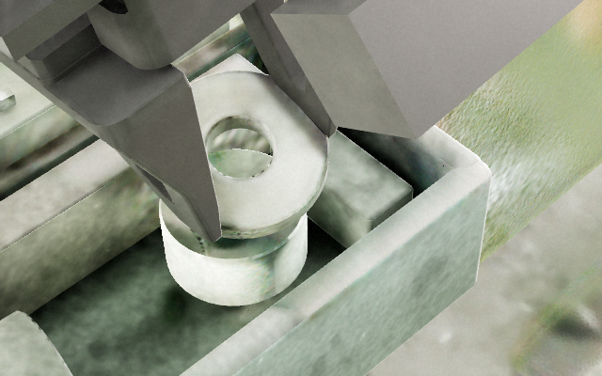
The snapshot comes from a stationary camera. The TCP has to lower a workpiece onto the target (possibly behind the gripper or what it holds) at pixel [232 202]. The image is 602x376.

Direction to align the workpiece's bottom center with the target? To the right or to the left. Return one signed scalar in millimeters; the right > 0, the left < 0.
-3.1
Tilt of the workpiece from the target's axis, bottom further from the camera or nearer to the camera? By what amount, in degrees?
16° further
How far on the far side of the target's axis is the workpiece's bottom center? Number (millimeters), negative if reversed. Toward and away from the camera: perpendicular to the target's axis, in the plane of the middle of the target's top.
0.6
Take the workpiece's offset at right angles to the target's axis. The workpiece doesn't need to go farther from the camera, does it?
No, it doesn't.
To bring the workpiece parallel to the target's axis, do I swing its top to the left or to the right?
left
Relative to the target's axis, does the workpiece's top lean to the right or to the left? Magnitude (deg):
2° right
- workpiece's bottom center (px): [240, 158]
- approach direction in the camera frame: [0.02, 0.66, 0.75]
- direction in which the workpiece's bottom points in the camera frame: [-0.05, 0.43, 0.90]
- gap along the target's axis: 16.4 mm
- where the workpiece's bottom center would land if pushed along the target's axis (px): [243, 199]
